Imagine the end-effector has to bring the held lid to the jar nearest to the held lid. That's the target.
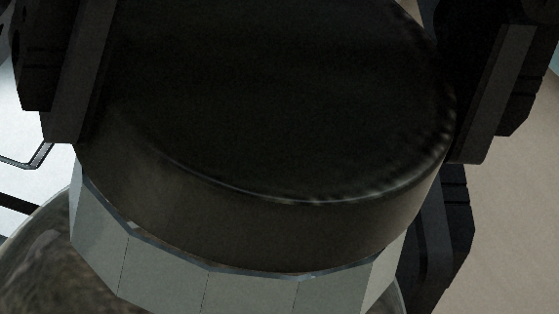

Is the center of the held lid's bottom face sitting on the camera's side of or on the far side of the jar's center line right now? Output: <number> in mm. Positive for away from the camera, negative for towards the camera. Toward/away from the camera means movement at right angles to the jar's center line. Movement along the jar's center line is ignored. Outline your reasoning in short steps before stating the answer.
Leading end at (248, 138), jar at (244, 173)
Gap along the axis ≈ 4.8 mm
Pushed straight on, it lands at (243, 159)
Its miss has a component of 13.3 px away from the camera
Scale that way ≈ 3.17 px/mm
Offset = 13.3 / 3.17 = 4.2 mm
Answer: 4.2

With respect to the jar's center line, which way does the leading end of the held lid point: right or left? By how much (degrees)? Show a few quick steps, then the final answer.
Leading end at (248, 138)
10 mm back along its center line: (260, 99)
If it were straight, that would be at (258, 93)
The difference has a component of 3.1 px right
At about 5.58 px/mm, that's 3.1 / 5.58 = 0.6 mm
Its top leans asin(0.6 / 10) = 3° that way, so its leading end points left
Answer: left, 3°

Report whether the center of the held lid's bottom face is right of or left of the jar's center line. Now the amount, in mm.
left, 0.9 mm

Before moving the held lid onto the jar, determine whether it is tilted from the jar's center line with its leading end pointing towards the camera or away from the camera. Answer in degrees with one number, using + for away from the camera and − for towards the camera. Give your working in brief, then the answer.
If it were straight, the held lid would be seen about 55° from end-on
It's seen about 48° from end-on
Its top leans 55 - 48 = 7° towards the camera, so its leading end points away from the camera
Answer: 7
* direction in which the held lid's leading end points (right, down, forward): [-0.21, 0.70, 0.68]
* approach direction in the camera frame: [-0.17, 0.79, 0.58]
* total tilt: 8°
